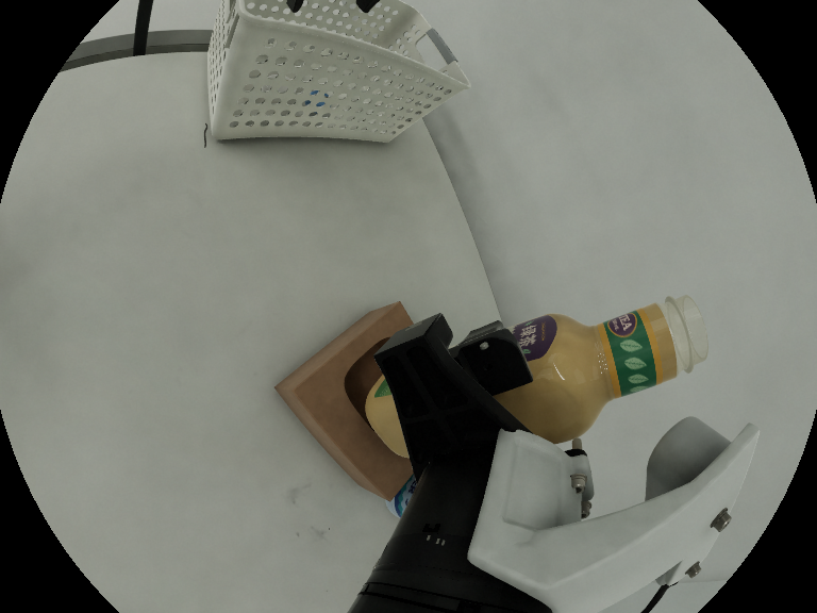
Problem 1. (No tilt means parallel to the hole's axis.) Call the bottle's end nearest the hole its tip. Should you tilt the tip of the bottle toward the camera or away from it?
away
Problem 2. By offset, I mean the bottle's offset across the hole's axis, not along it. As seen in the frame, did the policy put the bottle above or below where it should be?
Below
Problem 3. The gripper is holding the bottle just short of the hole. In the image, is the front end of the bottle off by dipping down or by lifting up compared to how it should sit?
down
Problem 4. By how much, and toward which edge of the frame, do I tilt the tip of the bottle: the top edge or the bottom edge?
11° toward the top edge
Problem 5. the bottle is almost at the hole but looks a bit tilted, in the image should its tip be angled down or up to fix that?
its tip should be angled up.
